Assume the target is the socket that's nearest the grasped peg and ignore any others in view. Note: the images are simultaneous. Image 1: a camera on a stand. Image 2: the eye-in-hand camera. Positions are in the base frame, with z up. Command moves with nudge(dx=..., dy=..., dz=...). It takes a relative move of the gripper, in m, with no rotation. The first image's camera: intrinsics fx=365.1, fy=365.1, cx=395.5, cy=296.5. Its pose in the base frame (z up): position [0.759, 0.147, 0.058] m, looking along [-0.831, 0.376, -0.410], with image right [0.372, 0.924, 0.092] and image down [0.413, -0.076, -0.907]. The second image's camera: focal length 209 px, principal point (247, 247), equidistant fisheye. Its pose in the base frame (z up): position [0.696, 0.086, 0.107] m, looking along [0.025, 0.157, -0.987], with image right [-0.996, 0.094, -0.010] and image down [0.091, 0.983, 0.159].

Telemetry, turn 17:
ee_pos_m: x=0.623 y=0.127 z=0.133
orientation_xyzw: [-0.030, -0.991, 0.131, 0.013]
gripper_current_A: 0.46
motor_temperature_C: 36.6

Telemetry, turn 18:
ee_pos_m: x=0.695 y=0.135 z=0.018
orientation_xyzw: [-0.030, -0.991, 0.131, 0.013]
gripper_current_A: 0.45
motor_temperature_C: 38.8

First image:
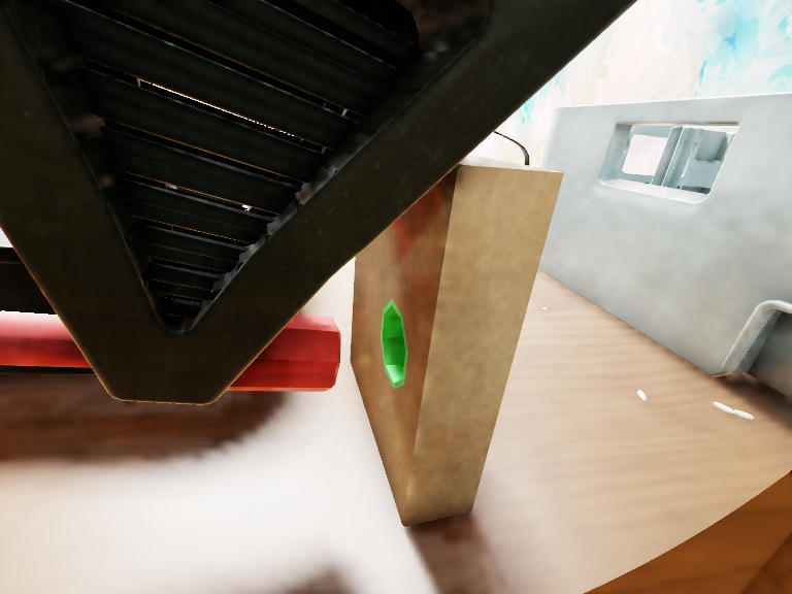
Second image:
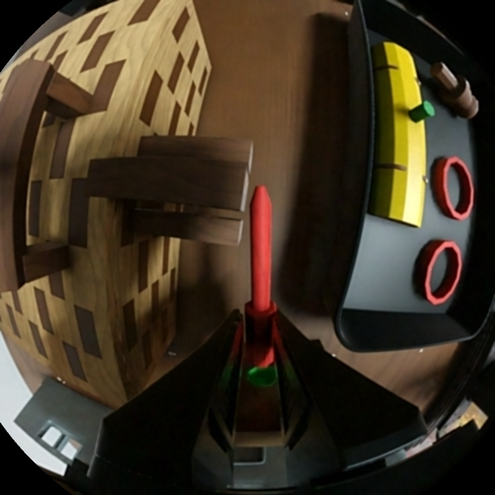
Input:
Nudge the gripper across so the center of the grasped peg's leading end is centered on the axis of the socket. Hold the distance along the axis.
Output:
nudge(dx=-0.002, dy=0.000, dz=0.000)
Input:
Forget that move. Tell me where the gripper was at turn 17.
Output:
x=0.623 y=0.127 z=0.133
